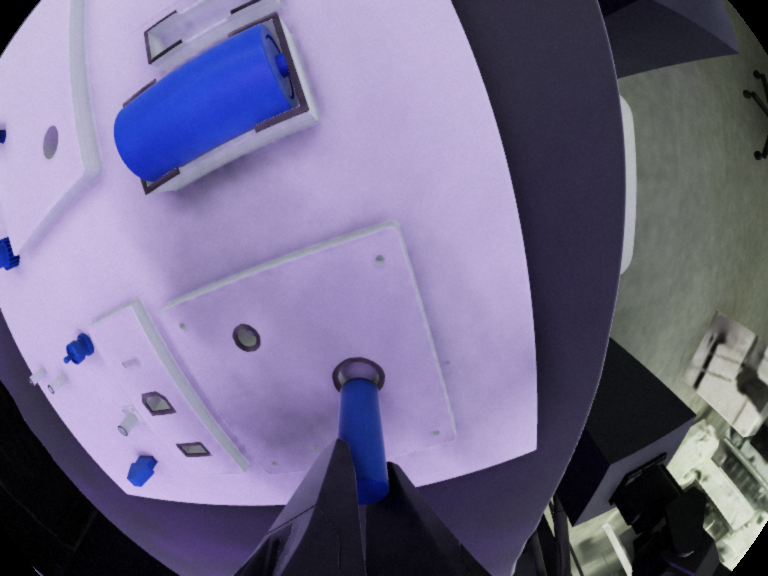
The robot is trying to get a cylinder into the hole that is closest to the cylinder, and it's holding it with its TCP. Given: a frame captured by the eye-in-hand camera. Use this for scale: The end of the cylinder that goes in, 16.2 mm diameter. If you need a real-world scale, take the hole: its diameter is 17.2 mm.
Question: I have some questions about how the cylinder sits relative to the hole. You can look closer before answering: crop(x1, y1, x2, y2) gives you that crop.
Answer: crop(240, 310, 450, 520)
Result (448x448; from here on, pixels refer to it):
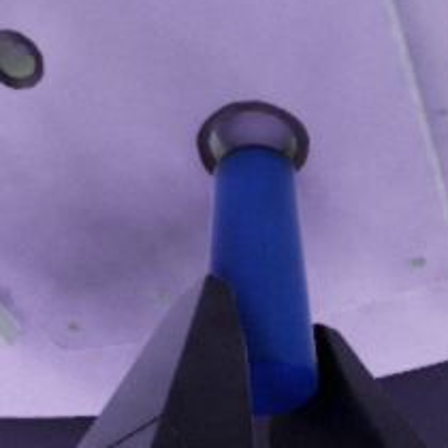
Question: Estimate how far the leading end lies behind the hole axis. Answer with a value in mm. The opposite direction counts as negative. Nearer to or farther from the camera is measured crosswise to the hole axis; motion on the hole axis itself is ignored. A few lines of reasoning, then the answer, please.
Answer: Leading end at (254, 175), hole at (253, 147)
Gap along the axis ≈ 3.1 mm
Pushed straight in, it lands at (255, 165)
Its miss has a component of 18.3 px away from the viewer
Scale that way ≈ 3.94 px/mm
Offset = 18.3 / 3.94 = 4.6 mm
Answer: 4.6
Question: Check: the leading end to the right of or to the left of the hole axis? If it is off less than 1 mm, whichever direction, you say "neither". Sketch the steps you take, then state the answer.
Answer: Leading end at (254, 175), hole at (253, 147)
Gap along the axis ≈ 3.1 mm
Pushed straight in, it lands at (255, 165)
Its miss has a component of 3.2 px to the right
Scale that way ≈ 5.08 px/mm
Offset = 3.2 / 5.08 = 0.6 mm
Answer: neither
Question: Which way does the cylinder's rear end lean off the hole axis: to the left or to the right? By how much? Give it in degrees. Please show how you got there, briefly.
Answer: Leading end at (254, 175)
30 mm back along its center line: (257, 288)
If it were straight, that would be at (249, 291)
The difference has a component of 7.6 px to the right
At about 6.31 px/mm, that's 7.6 / 6.31 = 1.2 mm
Its rear end leans asin(1.2 / 30) = 2° that way, so its leading end points to the left
Answer: 2° right
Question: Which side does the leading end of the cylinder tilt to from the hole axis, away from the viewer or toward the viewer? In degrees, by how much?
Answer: 1° away
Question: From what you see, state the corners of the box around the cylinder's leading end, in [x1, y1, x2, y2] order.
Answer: [213, 142, 296, 205]
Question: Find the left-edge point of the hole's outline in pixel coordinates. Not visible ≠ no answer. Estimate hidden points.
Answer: (208, 144)
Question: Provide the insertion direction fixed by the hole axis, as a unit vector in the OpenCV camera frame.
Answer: [-0.03, -0.35, 0.94]
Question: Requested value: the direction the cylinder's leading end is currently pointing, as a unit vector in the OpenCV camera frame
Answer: [-0.08, -0.33, 0.94]
